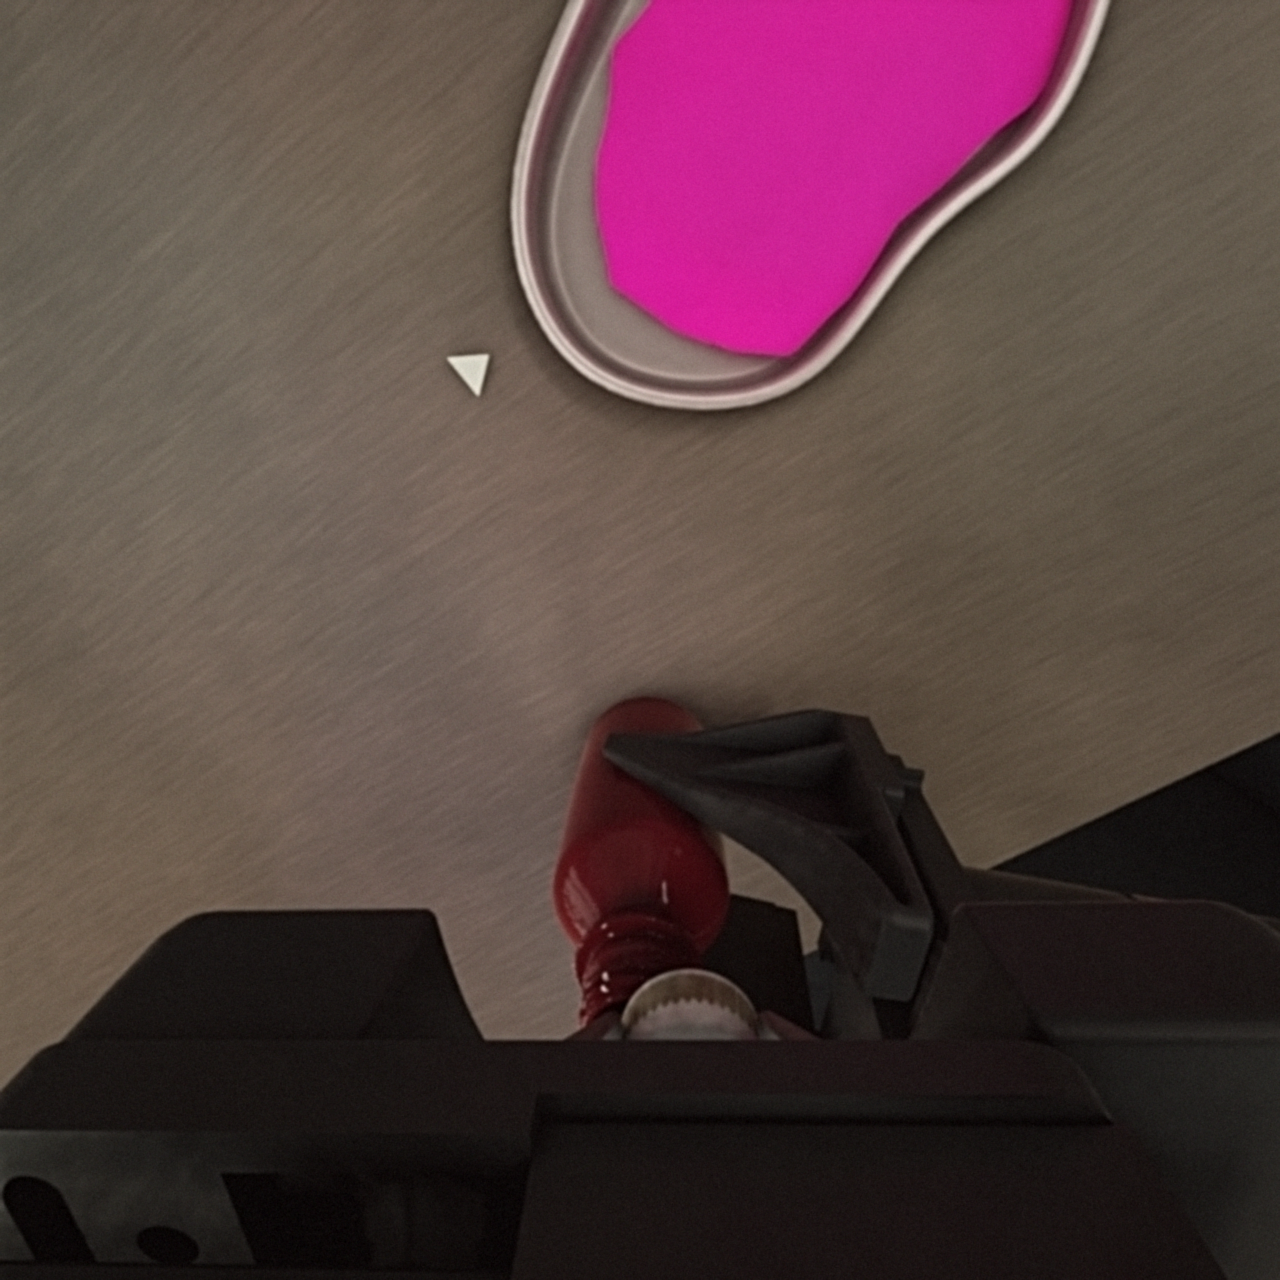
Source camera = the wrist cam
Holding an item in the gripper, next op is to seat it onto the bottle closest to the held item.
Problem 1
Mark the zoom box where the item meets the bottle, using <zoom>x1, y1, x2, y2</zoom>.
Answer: <zoom>540, 830, 900, 1190</zoom>
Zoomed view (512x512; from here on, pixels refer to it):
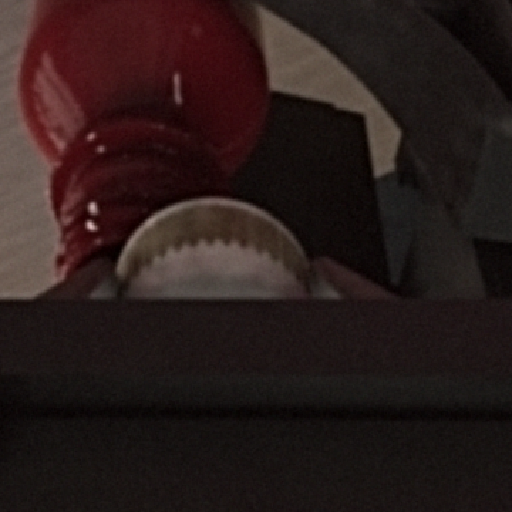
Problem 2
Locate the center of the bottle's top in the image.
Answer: [134, 291]
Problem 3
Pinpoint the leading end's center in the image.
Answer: [213, 288]
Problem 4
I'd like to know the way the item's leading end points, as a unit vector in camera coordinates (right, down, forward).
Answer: [0.03, -0.12, 0.99]
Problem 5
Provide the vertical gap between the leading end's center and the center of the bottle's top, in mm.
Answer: 6.8
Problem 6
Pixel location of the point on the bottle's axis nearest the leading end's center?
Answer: [133, 329]
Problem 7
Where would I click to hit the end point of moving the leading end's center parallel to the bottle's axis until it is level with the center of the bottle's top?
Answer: [211, 251]
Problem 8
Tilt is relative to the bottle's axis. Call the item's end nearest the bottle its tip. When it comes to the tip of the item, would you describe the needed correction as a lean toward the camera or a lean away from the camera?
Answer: Toward
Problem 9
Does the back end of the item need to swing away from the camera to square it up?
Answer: Yes
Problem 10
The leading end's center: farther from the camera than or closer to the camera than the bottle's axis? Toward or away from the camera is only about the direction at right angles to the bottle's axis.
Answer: closer
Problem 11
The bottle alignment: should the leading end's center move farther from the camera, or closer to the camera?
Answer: farther
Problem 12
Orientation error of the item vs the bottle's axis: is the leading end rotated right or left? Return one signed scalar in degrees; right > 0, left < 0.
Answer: 0
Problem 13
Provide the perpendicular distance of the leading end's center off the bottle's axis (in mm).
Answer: 15.2
